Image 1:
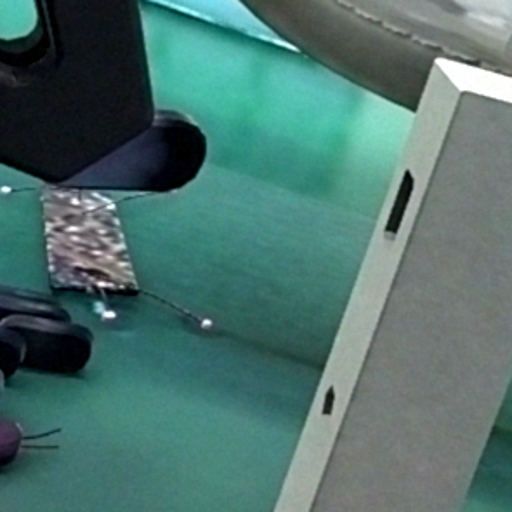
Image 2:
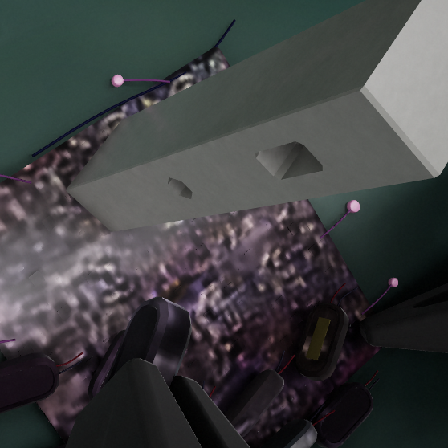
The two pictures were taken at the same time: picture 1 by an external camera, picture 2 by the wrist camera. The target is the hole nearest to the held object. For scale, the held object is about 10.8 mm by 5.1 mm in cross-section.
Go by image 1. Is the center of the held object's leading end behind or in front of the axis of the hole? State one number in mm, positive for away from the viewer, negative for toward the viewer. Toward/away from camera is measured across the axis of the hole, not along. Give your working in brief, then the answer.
Image 1: leading end at (201, 153), hole at (398, 209)
Image 2: leading end at (169, 301), hole at (287, 161)
Let g be the gap along the axis, d the offset away from image 1's camera, and s the offset downward in image 1
s ≈ -2.2 mm
In image 1 it looks 28.8 mm out along the axis: 0.95 g + 0.31 d = 28.8
In image 2 it looks -2.4 mm across the axis (right is positive): -1.0 d - 0.06 s = -2.4
Solving: g = 29.5 mm, d = 2.5 mm
=> 2.5

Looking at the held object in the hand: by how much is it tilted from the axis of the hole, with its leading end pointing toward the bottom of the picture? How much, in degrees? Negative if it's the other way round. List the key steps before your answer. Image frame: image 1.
Leading end at (201, 153)
10 mm back along its center line: (127, 148)
If it were straight, that would be at (126, 137)
The difference has a component of 10.6 px toward the bottom of the picture
At about 7.55 px/mm, that's 10.6 / 7.55 = 1.4 mm
Its tail end leans asin(1.4 / 10) = 8° that way, so its leading end points toward the top of the picture
=> -8

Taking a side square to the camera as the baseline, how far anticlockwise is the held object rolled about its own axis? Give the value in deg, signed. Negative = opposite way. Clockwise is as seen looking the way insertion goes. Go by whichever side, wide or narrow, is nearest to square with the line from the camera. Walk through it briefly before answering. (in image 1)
Across its leading end, its midline runs from (194, 178) to (208, 127)
Square to the camera, that would run from (198, 181) to (204, 125)
So it's rolled about 23° clockwise
=> -23

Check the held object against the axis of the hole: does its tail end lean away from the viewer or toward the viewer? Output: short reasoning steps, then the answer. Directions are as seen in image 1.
If it were straight, the held object would be seen about 84° from end-on
It's seen about 70° from end-on
Its tail end leans 84 - 70 = 14° toward the viewer, so its leading end points away from the viewer
=> toward
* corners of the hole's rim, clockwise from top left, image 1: (406, 166), (415, 182), (389, 254), (381, 235)
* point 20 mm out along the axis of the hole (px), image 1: (267, 183)
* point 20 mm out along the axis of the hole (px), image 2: (217, 263)
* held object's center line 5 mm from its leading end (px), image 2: (156, 335)
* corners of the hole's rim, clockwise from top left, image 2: (251, 153), (299, 140), (326, 169), (277, 180)
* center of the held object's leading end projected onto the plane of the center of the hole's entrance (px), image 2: (278, 145)
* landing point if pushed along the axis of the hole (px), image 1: (396, 194)
